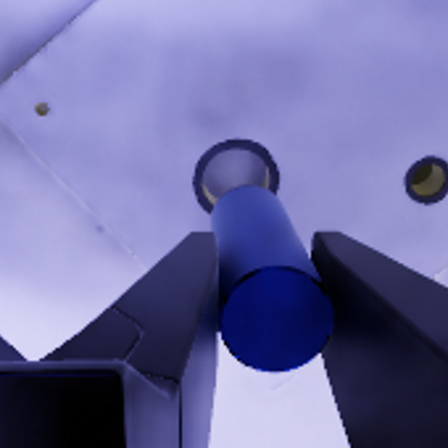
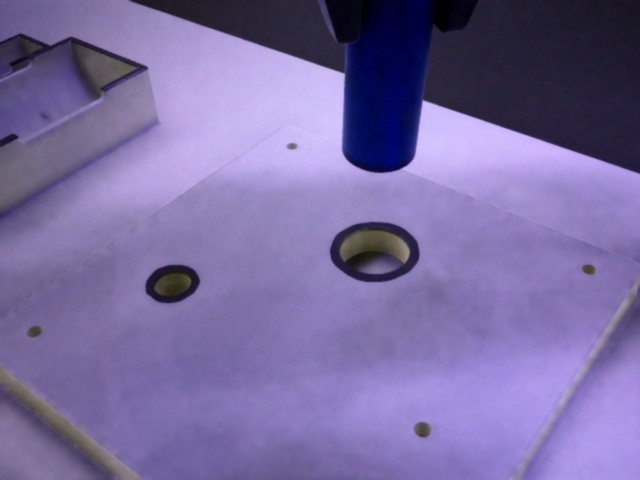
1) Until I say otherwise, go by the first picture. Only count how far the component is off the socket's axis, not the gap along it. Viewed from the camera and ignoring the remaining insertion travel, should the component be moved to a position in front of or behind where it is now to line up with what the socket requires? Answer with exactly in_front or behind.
behind
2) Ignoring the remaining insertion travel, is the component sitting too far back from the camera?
No.
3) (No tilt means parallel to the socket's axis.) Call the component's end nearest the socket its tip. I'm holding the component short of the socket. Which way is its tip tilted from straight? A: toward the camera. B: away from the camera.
B
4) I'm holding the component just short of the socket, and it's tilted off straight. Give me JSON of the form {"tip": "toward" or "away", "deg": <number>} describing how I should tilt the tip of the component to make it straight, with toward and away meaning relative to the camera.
{"tip": "toward", "deg": 6}
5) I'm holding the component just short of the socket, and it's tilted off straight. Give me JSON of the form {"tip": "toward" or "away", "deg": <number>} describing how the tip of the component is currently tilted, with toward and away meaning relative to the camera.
{"tip": "away", "deg": 6}
